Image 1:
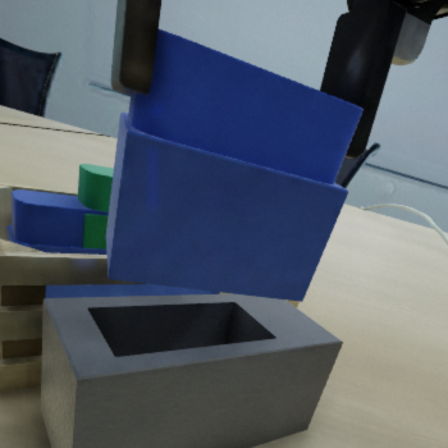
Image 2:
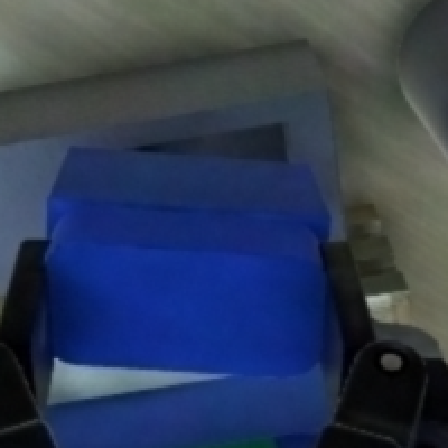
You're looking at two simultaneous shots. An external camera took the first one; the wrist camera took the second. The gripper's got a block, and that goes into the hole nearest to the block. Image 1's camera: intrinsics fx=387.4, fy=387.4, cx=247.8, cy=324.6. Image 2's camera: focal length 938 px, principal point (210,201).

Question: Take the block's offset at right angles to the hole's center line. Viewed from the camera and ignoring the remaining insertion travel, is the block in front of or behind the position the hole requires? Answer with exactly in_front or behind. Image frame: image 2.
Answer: in_front
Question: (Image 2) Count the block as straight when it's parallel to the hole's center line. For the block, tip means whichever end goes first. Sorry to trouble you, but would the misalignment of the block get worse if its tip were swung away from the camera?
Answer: Yes
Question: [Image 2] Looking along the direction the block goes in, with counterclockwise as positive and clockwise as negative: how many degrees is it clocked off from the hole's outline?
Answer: -15°
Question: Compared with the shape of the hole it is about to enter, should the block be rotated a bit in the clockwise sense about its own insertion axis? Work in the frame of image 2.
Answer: No
